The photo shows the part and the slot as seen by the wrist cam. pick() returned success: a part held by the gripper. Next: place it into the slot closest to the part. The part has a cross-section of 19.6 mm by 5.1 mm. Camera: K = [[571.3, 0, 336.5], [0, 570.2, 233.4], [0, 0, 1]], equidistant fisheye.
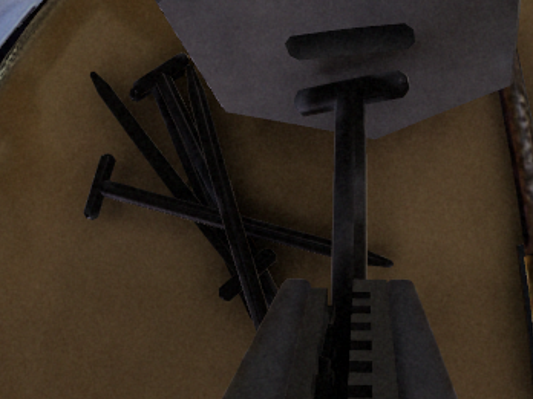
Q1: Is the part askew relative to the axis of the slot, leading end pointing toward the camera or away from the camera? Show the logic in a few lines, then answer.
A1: If it were straight, the part would be seen about 53° from end-on
It's seen about 54° from end-on
Its back end leans 54 - 53 = 1° away from the camera, so its leading end points toward the camera
Answer: toward
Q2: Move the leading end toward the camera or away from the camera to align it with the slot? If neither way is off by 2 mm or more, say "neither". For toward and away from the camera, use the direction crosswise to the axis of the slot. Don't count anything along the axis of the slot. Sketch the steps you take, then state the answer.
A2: Leading end at (350, 81), slot at (349, 42)
Gap along the axis ≈ 4.8 mm
Pushed straight in, it lands at (350, 60)
Its miss has a component of 18.0 px away from the camera
Scale that way ≈ 3.8 px/mm
Offset = 18.0 / 3.8 = 4.7 mm
Answer: toward
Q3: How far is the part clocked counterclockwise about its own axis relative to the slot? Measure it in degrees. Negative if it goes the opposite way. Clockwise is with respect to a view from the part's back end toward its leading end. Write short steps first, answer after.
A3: Across its leading end, its midline runs from (297, 93) to (407, 70)
Matched to the slot, that would run from (293, 87) to (409, 76)
So it's rolled about 11° counterclockwise
Answer: +11
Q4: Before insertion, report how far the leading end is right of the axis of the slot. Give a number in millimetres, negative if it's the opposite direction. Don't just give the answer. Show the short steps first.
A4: Leading end at (350, 81), slot at (349, 42)
Gap along the axis ≈ 4.8 mm
Pushed straight in, it lands at (350, 60)
Its miss has a component of 0.4 px right
Scale that way ≈ 5.98 px/mm
Offset = 0.4 / 5.98 = 0.1 mm
Answer: +0.1
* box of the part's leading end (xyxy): [291, 62, 410, 99]
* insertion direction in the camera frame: [0.01, -0.93, 0.37]
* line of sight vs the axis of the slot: 49°
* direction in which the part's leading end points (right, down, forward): [0.02, -0.94, 0.35]
